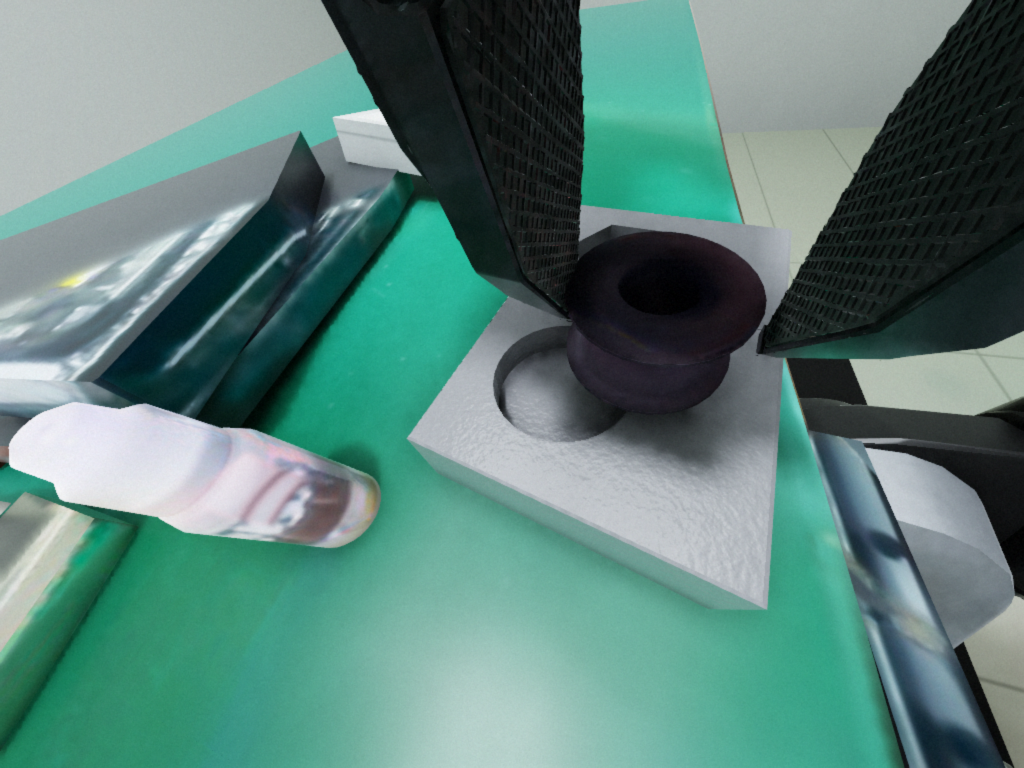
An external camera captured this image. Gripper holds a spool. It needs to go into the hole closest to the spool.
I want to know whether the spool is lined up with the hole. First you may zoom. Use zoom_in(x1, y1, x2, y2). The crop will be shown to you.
zoom_in(470, 130, 920, 580)
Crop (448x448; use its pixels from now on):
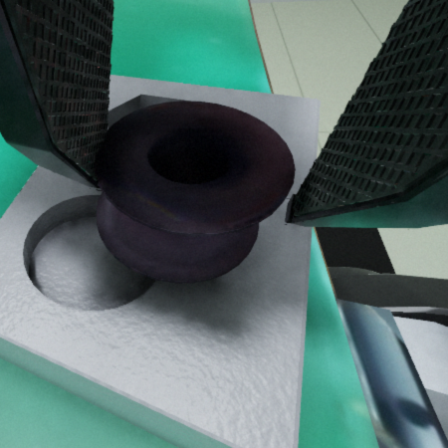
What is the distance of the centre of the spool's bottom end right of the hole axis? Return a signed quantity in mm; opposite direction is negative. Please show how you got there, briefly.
Bottom at [172, 215], hole at [91, 245]
Gap along the axis ≈ 12.4 mm
Pushed straight in, it lands at [161, 248]
Its miss has a component of 69.3 px right
Scale that way ≈ 4.03 px/mm
Offset = 69.3 / 4.03 = 17.2 mm
=> +17.2
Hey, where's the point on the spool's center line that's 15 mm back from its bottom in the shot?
[189, 161]
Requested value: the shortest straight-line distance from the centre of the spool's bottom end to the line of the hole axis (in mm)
17.4 mm
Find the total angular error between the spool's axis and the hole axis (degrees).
1 degree
